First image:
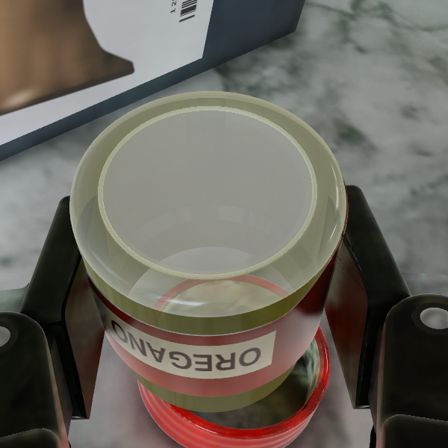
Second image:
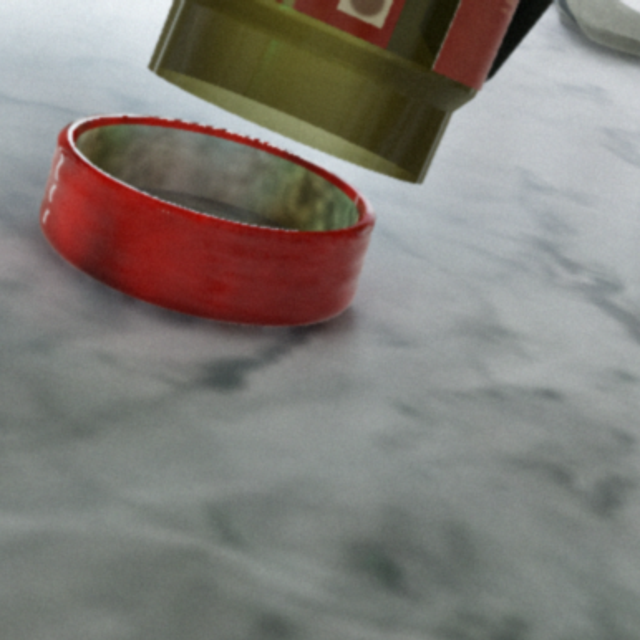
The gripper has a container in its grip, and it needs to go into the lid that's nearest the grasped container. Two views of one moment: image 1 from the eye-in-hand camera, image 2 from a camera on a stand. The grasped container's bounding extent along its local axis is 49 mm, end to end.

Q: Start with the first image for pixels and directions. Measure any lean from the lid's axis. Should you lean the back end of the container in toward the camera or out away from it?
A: away
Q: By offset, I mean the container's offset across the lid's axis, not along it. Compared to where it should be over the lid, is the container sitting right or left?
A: left
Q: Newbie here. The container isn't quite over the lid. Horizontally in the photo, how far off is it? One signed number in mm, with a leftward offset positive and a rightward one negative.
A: +7 mm
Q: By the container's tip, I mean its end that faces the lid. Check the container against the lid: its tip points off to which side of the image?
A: Right
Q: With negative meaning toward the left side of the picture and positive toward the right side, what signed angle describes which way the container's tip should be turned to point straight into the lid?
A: -8°
